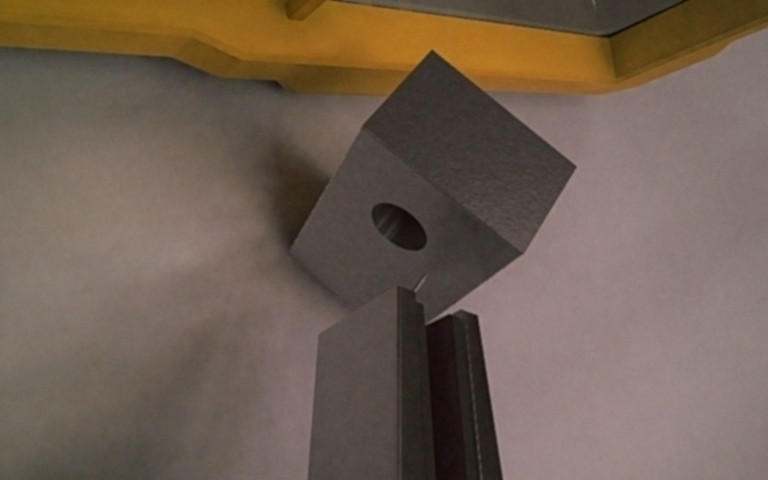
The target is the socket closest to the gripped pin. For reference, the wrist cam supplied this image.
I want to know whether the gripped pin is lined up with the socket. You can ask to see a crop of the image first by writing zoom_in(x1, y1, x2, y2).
zoom_in(300, 100, 540, 340)
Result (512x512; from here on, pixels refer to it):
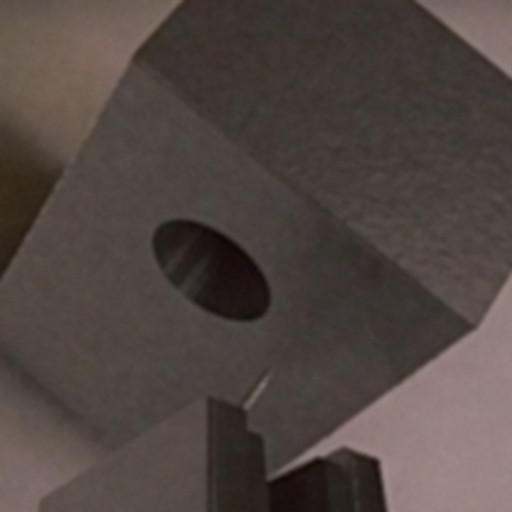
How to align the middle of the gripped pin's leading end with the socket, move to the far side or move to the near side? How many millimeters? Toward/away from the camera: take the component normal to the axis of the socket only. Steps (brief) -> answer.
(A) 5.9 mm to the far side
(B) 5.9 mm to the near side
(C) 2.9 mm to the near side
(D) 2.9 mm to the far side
Leading end at [274, 365], socket at [210, 271]
Gap along the axis ≈ 0.4 mm
Pushed straight in, it lands at [276, 361]
Its miss has a component of 33.8 px to the far side
Scale that way ≈ 5.69 px/mm
Offset = 33.8 / 5.69 = 5.9 mm
Answer: B
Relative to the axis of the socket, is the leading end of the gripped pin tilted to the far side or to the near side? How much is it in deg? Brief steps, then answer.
Leading end at [274, 365]
10 mm back along its center line: [217, 443]
If it were straight, that would be at [220, 441]
The difference has a component of 3.6 px to the far side
At about 5.07 px/mm, that's 3.6 / 5.07 = 0.7 mm
Its tail end leans asin(0.7 / 10) = 4° that way, so its leading end points to the near side
Answer: Near side, 4°
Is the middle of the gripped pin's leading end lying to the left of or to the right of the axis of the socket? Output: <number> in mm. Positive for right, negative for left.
9.9
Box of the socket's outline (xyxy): [151, 218, 271, 322]
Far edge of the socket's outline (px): [191, 302]
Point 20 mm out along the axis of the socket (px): [89, 429]
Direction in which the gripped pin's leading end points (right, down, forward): [0.55, -0.70, 0.45]
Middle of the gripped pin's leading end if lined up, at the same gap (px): [208, 274]
